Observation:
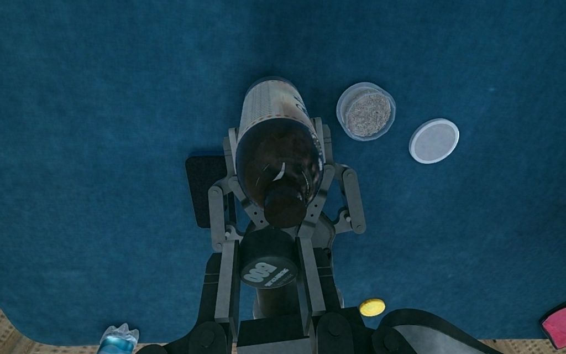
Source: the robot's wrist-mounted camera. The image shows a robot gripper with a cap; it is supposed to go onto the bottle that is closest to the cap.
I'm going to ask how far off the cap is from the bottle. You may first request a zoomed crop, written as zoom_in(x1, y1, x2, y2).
zoom_in(200, 190, 350, 340)
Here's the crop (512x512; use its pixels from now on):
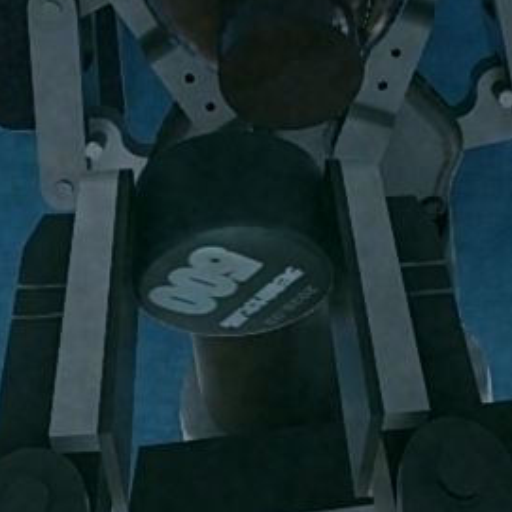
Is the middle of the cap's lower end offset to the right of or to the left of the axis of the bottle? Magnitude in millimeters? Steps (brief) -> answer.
Leading end at [230, 190], bottle at [291, 76]
Gap along the axis ≈ 19.6 mm
Pushed straight on, it lands at [227, 102]
Its miss has a component of 65.7 px to the left
Scale that way ≈ 6.08 px/mm
Offset = 65.7 / 6.08 = 10.8 mm
Answer: Left, 10.8 mm
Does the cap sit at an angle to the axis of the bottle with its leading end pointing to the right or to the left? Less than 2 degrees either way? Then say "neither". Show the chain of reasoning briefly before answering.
Leading end at [230, 190]
10 mm back along its center line: [232, 250]
If it were straight, that would be at [231, 244]
The difference has a component of 0.6 px to the right
At about 7.18 px/mm, that's 0.6 / 7.18 = 0.1 mm
Its rear end leans asin(0.1 / 10) = 1° that way, so its leading end points to the left
Answer: neither
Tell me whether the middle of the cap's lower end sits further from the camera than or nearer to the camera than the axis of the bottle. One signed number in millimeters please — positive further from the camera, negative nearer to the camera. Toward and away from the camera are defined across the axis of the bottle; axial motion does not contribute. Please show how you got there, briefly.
Leading end at [230, 190], bottle at [291, 76]
Gap along the axis ≈ 19.6 mm
Pushed straight on, it lands at [227, 102]
Its miss has a component of 20.7 px further from the camera
Scale that way ≈ 4.67 px/mm
Offset = 20.7 / 4.67 = 4.4 mm
Answer: 4.4
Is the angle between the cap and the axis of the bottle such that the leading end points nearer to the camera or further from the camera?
Nearer
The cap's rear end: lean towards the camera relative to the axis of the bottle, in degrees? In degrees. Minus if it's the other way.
-8
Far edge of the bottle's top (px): [294, 131]
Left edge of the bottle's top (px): [217, 82]
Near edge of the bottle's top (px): [288, 16]
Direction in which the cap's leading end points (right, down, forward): [-0.08, -0.64, 0.76]
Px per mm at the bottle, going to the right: 6.1
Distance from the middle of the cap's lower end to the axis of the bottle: 11.7 mm
